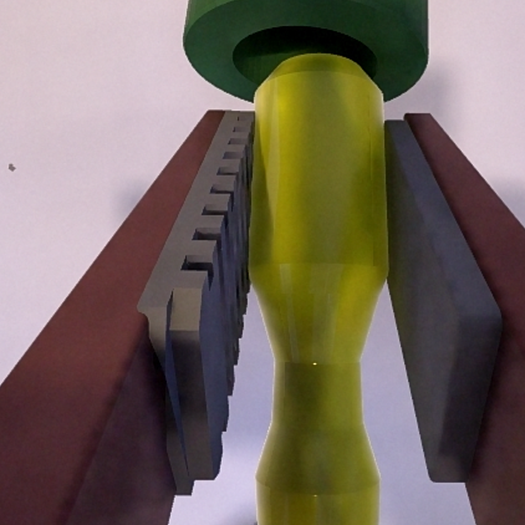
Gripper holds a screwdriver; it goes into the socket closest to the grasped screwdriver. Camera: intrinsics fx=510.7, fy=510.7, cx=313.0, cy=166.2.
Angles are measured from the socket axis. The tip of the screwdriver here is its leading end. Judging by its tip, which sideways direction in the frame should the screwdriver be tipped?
Right
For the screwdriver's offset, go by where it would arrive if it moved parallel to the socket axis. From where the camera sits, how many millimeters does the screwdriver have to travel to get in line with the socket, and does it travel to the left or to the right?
2.1 mm, to the left
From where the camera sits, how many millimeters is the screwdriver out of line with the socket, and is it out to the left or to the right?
2.1 mm, to the right
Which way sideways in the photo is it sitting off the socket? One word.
right
